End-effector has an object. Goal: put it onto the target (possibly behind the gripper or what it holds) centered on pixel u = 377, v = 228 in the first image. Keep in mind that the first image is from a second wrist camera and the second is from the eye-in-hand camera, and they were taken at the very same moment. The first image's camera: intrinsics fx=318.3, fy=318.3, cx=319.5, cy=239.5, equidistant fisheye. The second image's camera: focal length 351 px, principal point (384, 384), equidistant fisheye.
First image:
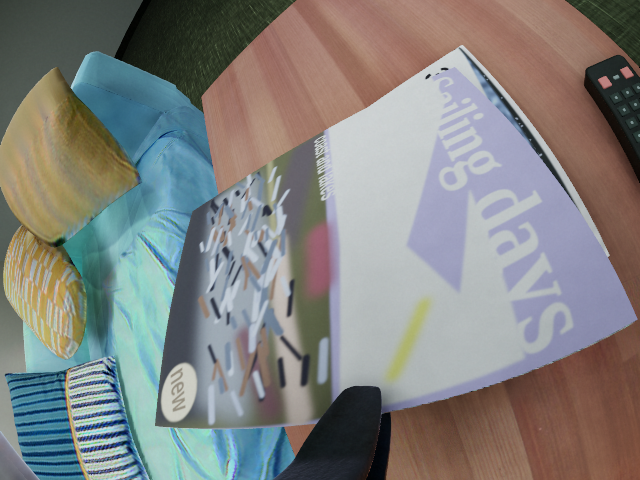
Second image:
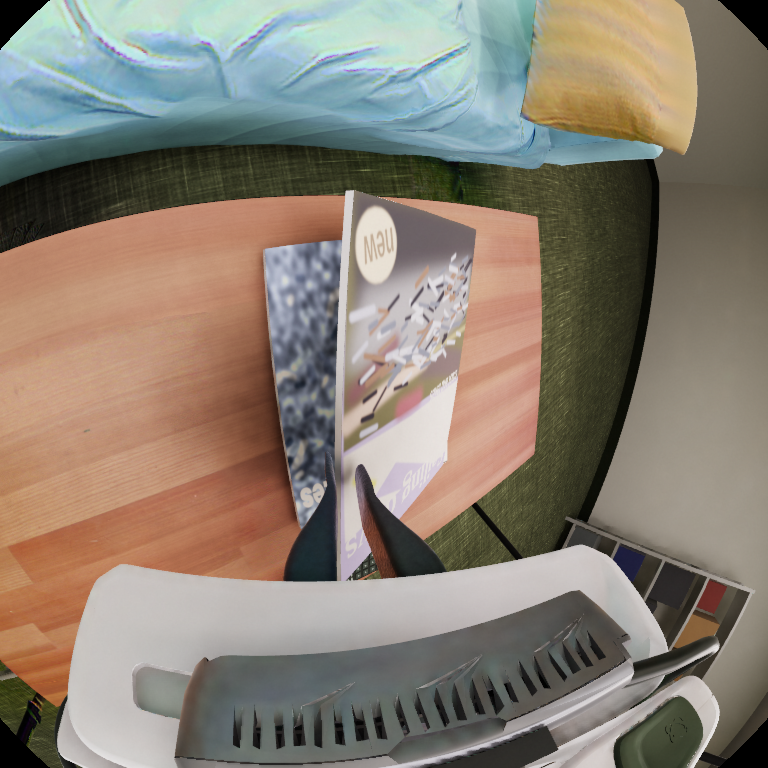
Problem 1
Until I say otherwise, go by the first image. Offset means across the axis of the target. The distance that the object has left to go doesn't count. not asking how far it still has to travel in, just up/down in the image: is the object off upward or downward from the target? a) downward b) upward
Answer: a

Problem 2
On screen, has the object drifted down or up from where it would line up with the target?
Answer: Down

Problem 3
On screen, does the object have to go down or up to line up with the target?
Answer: Up

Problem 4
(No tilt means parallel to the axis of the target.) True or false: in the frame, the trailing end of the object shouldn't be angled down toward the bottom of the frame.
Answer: False

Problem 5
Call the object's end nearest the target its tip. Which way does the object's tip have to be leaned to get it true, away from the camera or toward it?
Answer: Away

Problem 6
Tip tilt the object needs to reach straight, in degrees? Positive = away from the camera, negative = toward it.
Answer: +7°

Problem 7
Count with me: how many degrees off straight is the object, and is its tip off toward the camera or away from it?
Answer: 7 degrees, toward the camera.

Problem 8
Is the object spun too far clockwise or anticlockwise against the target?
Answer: clockwise

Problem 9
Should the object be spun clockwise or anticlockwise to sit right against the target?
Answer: anticlockwise
